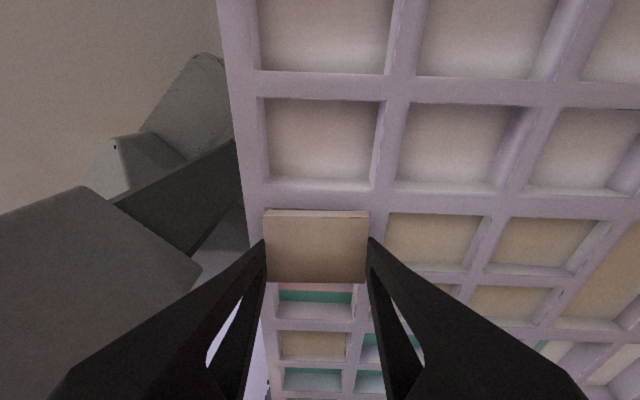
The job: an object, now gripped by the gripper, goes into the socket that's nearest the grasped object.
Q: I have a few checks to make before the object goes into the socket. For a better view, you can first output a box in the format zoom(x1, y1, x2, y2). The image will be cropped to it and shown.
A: zoom(260, 140, 470, 350)
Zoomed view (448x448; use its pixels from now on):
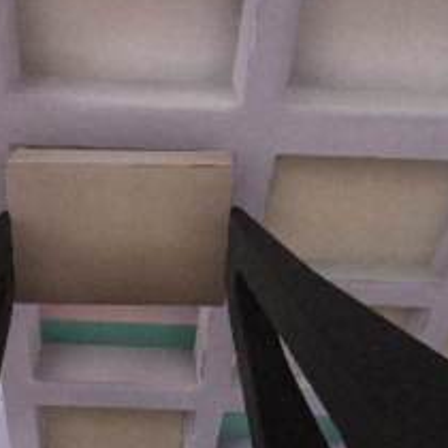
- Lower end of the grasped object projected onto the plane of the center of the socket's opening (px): [121, 207]
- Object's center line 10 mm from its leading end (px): [119, 238]
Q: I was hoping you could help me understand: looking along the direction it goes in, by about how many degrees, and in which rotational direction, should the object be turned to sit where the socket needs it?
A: 2° clockwise
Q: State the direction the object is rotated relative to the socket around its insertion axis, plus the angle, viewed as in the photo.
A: counterclockwise, 2°
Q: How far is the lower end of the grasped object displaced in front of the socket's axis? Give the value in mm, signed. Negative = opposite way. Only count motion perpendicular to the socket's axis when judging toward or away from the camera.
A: 2.5
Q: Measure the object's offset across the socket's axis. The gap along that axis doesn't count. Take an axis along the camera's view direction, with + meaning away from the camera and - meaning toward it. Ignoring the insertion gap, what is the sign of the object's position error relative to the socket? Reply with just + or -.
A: -
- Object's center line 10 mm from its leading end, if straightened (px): [119, 245]
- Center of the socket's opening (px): [121, 214]
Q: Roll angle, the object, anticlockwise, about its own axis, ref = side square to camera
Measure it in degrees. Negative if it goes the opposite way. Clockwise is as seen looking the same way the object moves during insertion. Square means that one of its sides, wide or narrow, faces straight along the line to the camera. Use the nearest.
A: 3
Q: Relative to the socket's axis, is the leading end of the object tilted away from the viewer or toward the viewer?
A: Away
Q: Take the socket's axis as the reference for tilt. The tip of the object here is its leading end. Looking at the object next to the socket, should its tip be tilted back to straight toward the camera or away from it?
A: Its tip should be tilted back toward the camera.
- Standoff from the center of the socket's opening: 5.0 mm
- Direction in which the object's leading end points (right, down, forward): [0.01, -0.26, 0.97]
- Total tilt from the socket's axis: 11°
